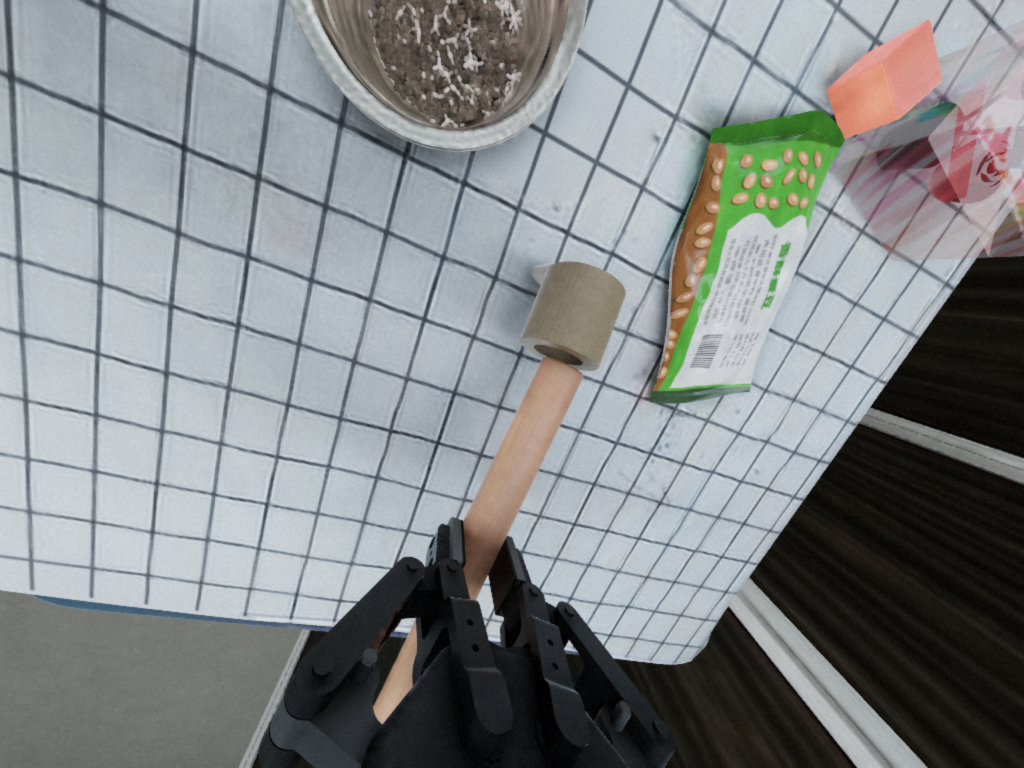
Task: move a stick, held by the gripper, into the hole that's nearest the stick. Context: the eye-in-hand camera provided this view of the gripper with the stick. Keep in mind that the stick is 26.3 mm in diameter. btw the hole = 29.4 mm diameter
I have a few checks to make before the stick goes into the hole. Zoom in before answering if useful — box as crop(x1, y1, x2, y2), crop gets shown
crop(460, 290, 670, 500)
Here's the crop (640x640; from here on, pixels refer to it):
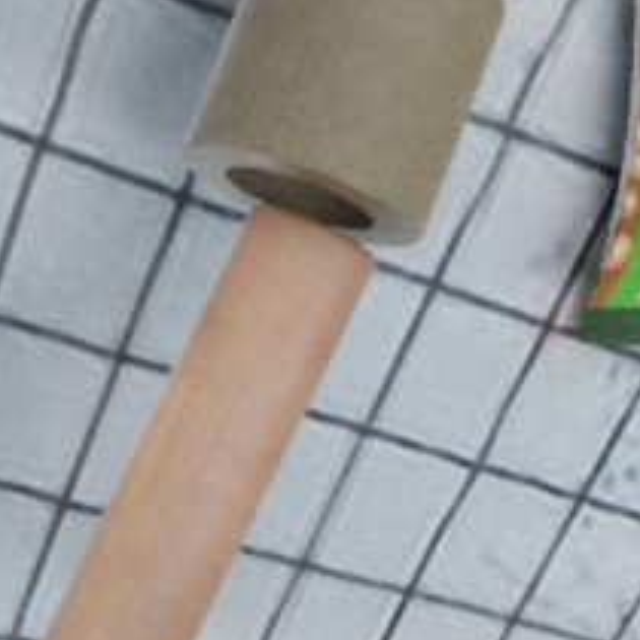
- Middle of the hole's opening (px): (298, 199)
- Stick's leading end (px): (316, 229)
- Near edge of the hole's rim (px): (304, 181)
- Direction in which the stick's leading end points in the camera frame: [0.44, -0.90, 0.01]
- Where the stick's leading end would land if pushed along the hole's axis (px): (322, 214)
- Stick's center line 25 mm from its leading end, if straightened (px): (270, 351)
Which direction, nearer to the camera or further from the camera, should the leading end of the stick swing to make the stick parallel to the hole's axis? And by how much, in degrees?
4° further
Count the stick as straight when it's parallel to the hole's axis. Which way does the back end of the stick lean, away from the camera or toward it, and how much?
Away from the camera, 4 degrees.
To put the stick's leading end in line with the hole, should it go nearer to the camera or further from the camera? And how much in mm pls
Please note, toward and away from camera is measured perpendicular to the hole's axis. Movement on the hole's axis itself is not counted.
Unclear from this view: probably between 13 mm nearer and 2 mm nearer. A closer look or another angle would help.
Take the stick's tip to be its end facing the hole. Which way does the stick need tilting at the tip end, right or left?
Left
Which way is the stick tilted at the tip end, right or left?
Right
